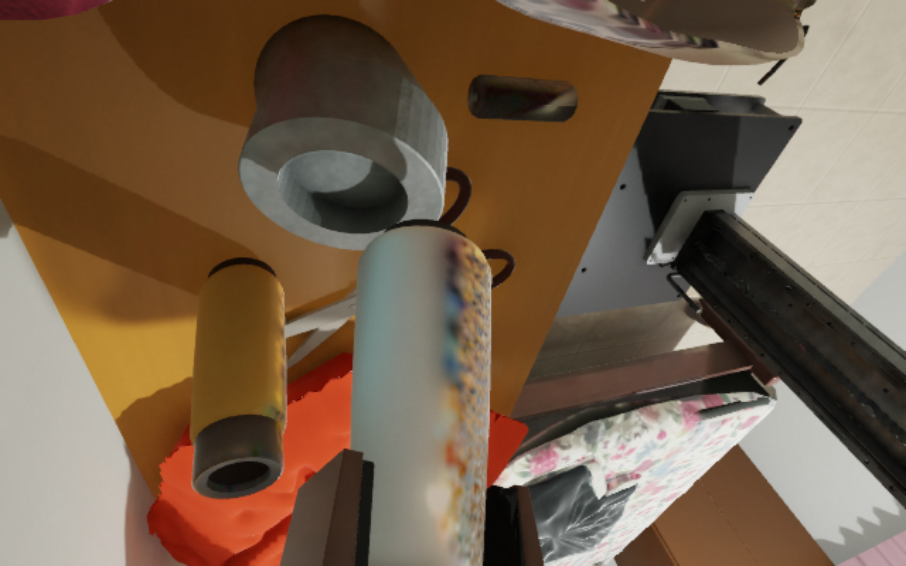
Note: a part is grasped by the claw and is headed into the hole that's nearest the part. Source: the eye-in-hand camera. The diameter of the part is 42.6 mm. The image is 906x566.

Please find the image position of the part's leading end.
[425, 250]
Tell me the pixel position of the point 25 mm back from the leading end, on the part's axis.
[422, 314]
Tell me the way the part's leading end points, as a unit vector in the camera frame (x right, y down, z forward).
[0.00, -0.81, 0.59]
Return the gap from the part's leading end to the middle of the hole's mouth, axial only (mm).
21 mm
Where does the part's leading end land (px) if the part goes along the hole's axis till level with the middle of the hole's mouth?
[429, 200]
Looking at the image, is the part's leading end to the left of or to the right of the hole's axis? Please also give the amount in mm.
right, 30 mm
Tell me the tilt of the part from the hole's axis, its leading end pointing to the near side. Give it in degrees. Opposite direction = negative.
-7
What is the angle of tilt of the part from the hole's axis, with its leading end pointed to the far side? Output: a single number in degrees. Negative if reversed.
+7
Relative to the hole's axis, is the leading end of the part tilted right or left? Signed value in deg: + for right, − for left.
-1
